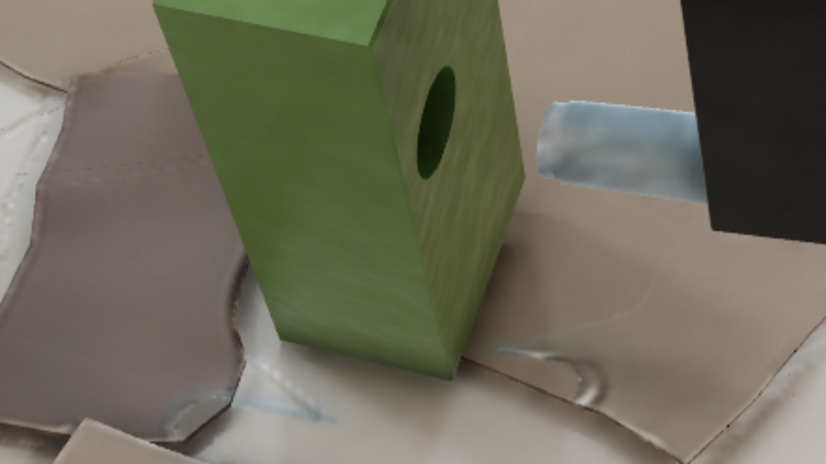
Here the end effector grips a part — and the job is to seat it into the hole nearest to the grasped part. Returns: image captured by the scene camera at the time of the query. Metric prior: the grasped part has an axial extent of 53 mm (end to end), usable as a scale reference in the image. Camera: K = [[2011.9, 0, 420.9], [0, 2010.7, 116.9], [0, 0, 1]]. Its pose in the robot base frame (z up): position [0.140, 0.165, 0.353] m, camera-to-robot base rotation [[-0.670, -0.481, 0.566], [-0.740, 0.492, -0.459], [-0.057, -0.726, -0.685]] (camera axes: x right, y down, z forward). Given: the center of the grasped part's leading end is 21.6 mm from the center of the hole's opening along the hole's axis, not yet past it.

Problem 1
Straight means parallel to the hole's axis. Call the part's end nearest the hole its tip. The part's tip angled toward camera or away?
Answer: away

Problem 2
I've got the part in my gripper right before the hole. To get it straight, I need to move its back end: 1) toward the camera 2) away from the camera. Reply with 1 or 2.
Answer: 2

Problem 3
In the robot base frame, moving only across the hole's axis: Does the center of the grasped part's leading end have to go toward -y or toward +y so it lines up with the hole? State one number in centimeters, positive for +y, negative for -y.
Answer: 0.0

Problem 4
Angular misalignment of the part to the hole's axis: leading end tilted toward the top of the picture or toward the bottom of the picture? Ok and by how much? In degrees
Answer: down, 4 degrees

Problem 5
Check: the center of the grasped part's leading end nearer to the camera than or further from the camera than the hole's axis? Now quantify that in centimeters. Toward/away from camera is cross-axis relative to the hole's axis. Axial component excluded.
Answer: nearer, 0.1 cm

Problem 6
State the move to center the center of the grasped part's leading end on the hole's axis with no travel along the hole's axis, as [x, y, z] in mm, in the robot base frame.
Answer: [0.1, -0.2, -1.7]

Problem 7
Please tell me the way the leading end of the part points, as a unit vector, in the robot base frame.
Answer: [0.88, 0.47, -0.11]
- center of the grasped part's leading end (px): [546, 139]
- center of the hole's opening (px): [436, 122]
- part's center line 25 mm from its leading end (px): [679, 155]
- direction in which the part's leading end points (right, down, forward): [-0.93, -0.11, 0.36]
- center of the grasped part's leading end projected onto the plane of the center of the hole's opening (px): [435, 117]
